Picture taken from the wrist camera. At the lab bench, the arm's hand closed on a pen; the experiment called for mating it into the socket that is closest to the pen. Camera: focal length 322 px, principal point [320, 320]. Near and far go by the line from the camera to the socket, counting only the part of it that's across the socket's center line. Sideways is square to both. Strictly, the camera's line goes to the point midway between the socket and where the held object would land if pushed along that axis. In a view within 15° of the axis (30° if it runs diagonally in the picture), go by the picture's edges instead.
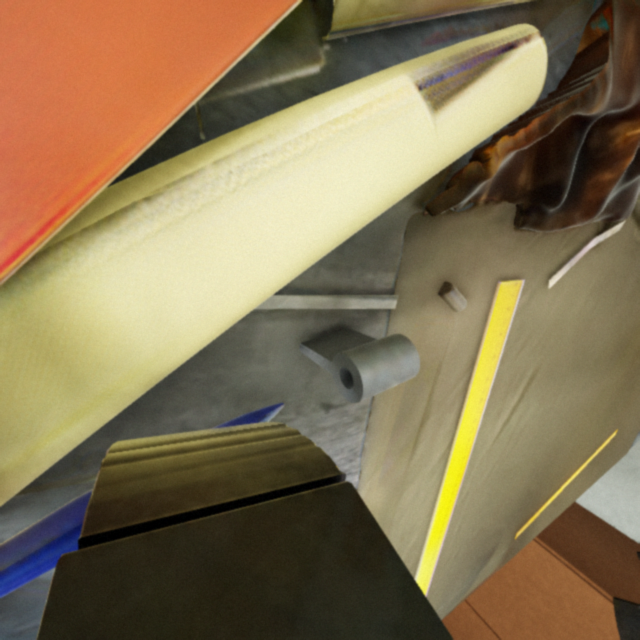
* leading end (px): [283, 404]
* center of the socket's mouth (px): [346, 378]
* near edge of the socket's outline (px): [352, 375]
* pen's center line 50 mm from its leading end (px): [138, 489]
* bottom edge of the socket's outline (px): [350, 389]
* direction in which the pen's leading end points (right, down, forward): [0.52, -0.14, 0.84]

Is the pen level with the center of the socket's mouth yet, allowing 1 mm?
no
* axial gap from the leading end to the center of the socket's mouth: 27.3 mm
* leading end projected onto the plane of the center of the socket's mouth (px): [346, 379]

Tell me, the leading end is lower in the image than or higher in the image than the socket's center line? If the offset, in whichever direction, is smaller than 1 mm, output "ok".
ok

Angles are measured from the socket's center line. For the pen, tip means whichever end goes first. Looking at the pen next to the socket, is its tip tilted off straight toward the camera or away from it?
Its tip is tilted off away from the camera.

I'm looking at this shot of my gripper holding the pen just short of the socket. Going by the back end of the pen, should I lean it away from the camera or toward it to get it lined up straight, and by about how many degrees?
Away from the camera, 27°

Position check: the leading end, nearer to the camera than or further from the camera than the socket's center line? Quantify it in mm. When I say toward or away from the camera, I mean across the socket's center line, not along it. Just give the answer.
further, 0.2 mm
